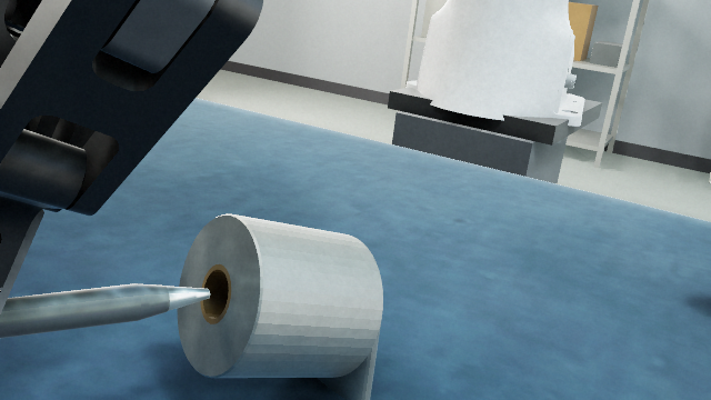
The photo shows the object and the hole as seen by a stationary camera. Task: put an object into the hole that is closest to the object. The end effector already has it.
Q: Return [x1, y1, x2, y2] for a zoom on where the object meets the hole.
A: [110, 200, 300, 390]
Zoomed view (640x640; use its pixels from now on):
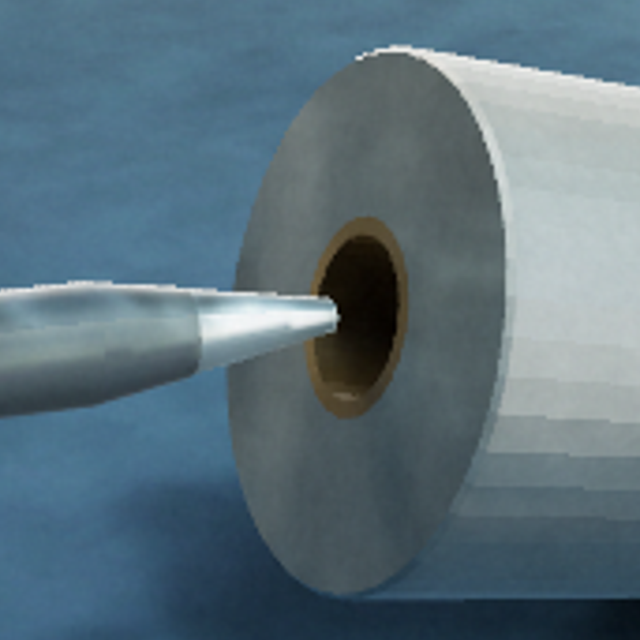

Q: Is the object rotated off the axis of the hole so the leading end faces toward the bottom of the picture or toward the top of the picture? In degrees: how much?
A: Up, 11°

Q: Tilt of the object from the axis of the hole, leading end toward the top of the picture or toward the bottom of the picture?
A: Up

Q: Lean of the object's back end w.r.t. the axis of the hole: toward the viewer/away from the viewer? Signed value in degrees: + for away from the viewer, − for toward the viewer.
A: 6

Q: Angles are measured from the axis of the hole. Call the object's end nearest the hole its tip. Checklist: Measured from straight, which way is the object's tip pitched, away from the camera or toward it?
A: The tip is pitched 6° toward the camera.

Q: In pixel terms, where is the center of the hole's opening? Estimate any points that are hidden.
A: [355, 316]

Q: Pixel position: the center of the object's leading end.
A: [330, 315]

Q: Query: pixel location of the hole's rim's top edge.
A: [364, 233]

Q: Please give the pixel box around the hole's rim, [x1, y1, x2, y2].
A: [313, 234, 399, 400]

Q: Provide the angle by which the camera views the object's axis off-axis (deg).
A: 67°

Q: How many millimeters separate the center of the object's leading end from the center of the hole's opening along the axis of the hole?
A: 2.4 mm

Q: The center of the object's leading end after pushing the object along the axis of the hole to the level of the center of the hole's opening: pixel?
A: [356, 317]

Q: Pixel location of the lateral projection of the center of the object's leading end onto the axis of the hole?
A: [329, 314]

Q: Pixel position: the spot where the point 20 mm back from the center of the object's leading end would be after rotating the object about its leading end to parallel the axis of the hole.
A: [103, 295]
